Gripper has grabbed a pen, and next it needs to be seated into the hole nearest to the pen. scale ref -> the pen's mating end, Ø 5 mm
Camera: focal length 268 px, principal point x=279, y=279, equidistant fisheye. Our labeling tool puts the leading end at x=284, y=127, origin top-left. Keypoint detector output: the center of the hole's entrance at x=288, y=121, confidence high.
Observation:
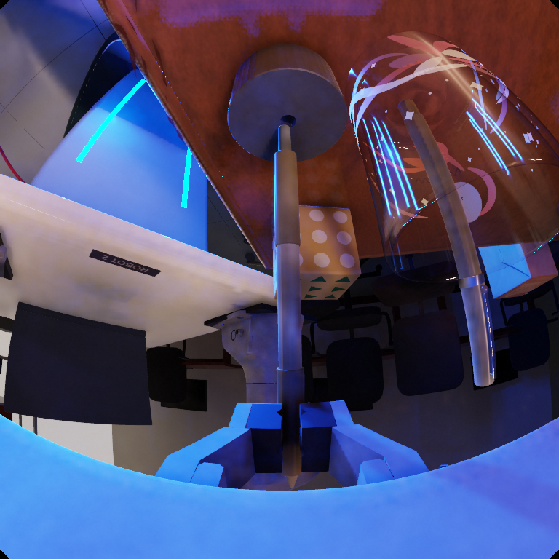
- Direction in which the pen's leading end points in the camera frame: [-0.02, -0.99, 0.12]

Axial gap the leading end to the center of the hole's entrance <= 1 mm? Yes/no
Yes
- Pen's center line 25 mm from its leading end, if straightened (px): x=286, y=167
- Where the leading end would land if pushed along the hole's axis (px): x=284, y=126

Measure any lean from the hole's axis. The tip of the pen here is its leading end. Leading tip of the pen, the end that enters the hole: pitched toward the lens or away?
Toward the lens

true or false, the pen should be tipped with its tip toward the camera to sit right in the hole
false

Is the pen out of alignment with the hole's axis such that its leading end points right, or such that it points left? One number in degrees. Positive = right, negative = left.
2

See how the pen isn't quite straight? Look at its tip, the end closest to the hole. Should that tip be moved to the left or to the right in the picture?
Left

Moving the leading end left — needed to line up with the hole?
No

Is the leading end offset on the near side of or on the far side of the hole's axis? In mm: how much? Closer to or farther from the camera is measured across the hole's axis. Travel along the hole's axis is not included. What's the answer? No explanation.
2.5 mm to the far side

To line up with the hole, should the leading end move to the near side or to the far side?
Near side
